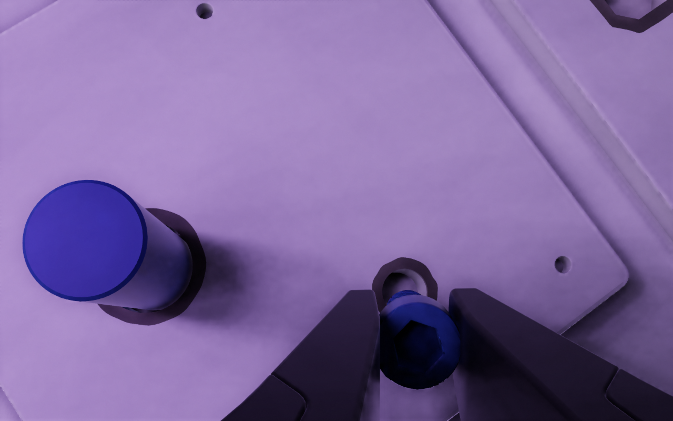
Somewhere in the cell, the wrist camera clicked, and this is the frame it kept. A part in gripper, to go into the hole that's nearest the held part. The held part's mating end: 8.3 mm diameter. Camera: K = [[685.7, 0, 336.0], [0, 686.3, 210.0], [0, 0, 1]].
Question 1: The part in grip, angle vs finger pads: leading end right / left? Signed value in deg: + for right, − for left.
3
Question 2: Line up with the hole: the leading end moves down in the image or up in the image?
Up
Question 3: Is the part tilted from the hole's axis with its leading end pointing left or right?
Right
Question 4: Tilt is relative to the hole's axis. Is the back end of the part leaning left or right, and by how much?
Left, 7°
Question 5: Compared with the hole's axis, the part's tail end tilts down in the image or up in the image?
Down
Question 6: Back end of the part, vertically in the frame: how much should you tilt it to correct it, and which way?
10°, up
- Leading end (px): (407, 311)
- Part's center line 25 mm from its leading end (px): (416, 337)
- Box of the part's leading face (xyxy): [385, 289, 429, 333]
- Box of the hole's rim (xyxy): [382, 268, 427, 314]
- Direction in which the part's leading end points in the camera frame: [0.05, -0.01, 1.00]
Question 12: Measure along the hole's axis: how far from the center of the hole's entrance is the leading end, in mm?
Hard to tell when looking along the axis: about 0 to 11 mm. A side view would help.
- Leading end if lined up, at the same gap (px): (408, 290)
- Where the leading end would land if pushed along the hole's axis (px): (403, 312)
